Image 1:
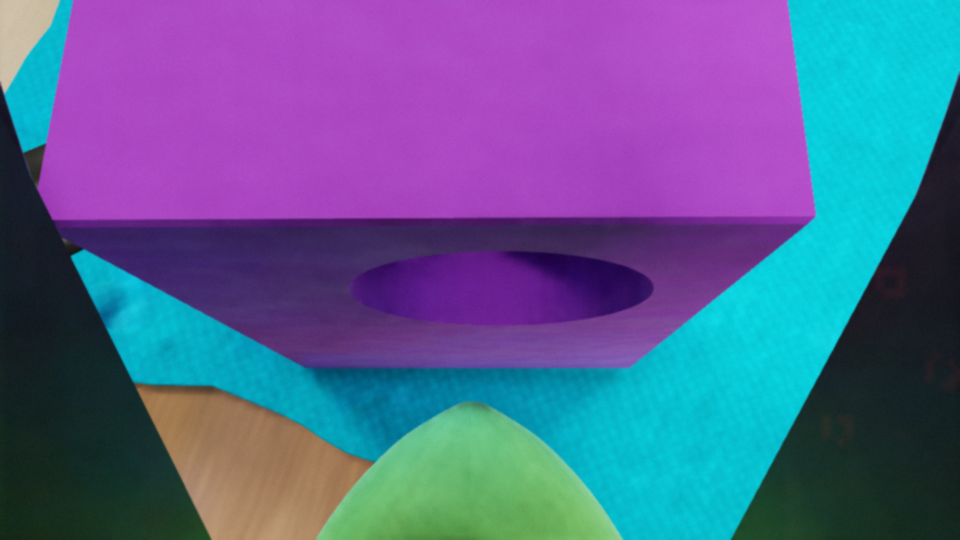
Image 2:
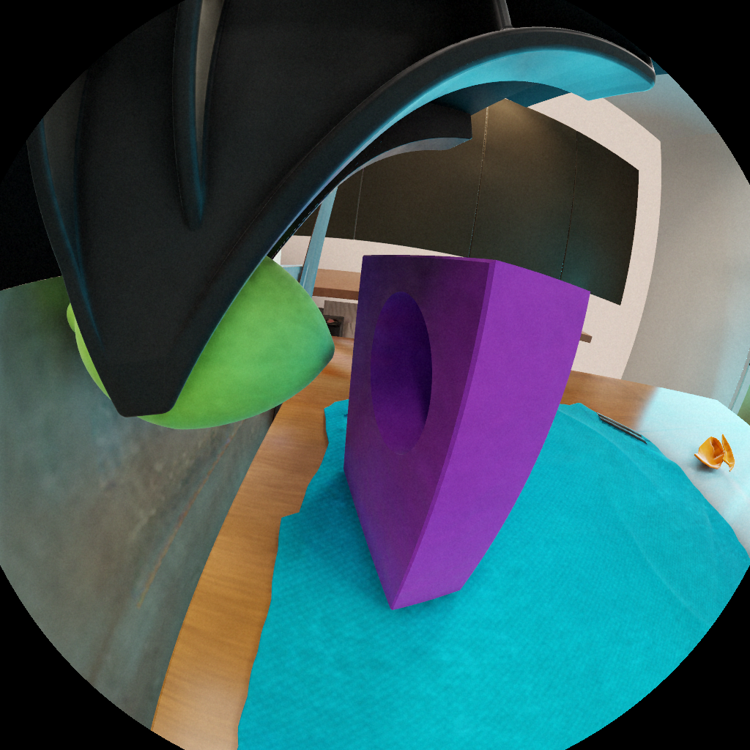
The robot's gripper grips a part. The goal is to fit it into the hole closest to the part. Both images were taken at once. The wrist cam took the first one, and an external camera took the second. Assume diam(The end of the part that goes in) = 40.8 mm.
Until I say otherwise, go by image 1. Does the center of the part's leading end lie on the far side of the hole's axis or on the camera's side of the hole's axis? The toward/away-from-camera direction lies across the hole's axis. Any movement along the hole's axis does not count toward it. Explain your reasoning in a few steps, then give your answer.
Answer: Image 1: leading end at [471, 401], hole at [500, 295]
Image 2: leading end at [334, 352], hole at [393, 373]
Let g be the gap along the axis, d the offset away from image 1's camera, and s the offset to the right in image 1
s ≈ -3.8 mm
In image 1 it looks 13.6 mm out along the axis: 0.97 g + 0.24 d = 13.6
In image 2 it looks -5.3 mm across the axis (down is positive): 0.92 d + 0.39 s = -5.3
Solving: g = 15.0 mm, d = -4.1 mm
Answer: Camera's side

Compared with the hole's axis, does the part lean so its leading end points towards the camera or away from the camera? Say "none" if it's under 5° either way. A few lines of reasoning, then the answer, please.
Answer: If it were straight, the part would be seen about 85° from end-on
It's seen about 75° from end-on
Its rear end leans 85 - 75 = 10° towards the camera, so its leading end points away from the camera
Answer: Away

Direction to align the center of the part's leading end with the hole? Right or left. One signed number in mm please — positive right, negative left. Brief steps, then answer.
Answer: Leading end at [471, 401], hole at [500, 295]
Gap along the axis ≈ 15.0 mm
Pushed straight in, it lands at [472, 288]
Its miss has a component of 27.7 px left
Scale that way ≈ 7.31 px/mm
Offset = 27.7 / 7.31 = 3.8 mm
Answer: 3.8
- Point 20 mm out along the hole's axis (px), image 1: [500, 443]
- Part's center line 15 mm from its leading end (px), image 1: [470, 525]
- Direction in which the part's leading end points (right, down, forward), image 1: [0.00, -0.91, 0.42]
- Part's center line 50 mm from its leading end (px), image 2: [143, 321]
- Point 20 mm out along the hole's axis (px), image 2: [315, 373]
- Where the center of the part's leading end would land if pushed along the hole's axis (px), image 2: [390, 353]

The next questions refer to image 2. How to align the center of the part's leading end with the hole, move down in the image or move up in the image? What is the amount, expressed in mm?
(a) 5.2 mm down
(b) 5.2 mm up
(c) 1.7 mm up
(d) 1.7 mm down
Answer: a
